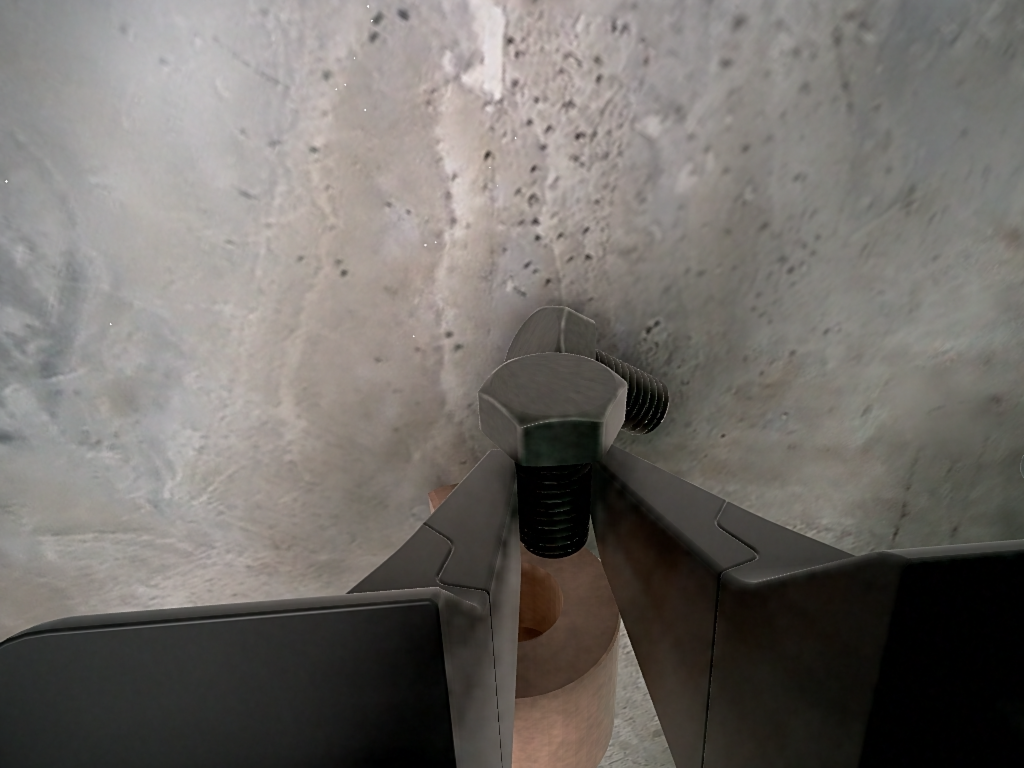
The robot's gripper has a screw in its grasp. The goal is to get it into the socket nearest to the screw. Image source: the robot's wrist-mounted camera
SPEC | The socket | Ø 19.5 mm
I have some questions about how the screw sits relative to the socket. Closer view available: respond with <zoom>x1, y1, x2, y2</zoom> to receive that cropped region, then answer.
<zoom>400, 270, 810, 680</zoom>
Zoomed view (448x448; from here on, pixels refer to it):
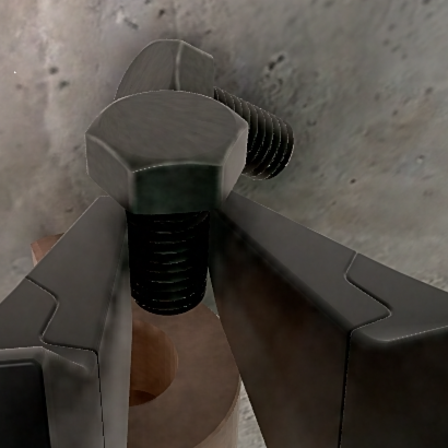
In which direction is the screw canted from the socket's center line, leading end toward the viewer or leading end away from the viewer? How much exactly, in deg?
away, 1°
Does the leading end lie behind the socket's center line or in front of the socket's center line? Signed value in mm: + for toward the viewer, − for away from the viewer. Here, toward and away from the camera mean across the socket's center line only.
-3
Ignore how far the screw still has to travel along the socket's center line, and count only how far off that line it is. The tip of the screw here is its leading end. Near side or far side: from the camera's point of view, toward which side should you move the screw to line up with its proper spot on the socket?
Near side
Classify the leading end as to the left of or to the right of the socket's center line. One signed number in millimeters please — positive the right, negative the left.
8
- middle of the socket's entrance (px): [124, 360]
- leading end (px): [167, 290]
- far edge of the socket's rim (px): [124, 319]
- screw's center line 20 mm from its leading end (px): [168, 197]
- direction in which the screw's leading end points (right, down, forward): [0.03, 0.86, 0.50]
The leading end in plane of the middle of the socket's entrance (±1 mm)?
no
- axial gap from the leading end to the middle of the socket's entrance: 14 mm
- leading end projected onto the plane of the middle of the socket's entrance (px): [168, 345]
